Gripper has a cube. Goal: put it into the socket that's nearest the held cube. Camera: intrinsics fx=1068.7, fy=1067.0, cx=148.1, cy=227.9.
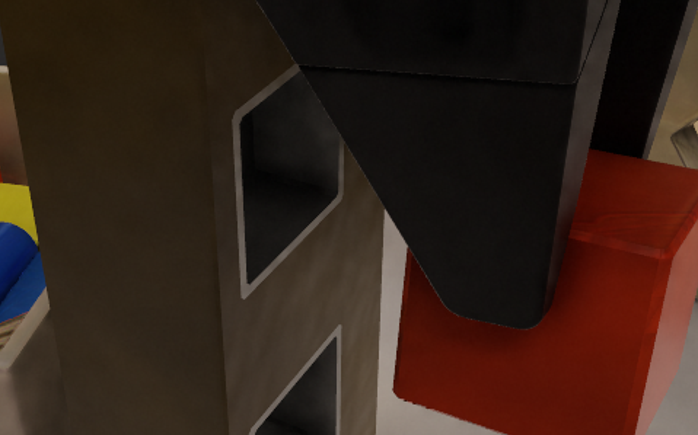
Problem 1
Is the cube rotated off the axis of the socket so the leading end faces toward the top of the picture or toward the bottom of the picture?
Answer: down
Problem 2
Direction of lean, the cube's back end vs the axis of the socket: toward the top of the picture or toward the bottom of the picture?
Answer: up
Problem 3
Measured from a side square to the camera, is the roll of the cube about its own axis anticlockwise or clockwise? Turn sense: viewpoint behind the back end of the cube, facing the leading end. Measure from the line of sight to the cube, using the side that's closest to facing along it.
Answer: anticlockwise
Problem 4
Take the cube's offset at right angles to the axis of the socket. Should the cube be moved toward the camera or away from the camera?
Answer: away from the camera
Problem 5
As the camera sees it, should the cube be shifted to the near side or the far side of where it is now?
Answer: the far side
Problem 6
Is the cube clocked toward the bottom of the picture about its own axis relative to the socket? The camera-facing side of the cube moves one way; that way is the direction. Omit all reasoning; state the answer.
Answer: no
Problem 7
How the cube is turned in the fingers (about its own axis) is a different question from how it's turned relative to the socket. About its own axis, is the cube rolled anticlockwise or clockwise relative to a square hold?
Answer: clockwise
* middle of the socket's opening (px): [294, 161]
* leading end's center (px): [444, 259]
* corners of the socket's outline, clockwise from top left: [239, 119], [340, 38], [338, 195], [247, 287]
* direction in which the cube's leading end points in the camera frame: [-0.81, -0.23, 0.54]
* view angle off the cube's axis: 73°
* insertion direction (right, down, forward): [-0.81, -0.26, 0.53]
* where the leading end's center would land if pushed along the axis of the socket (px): [237, 199]
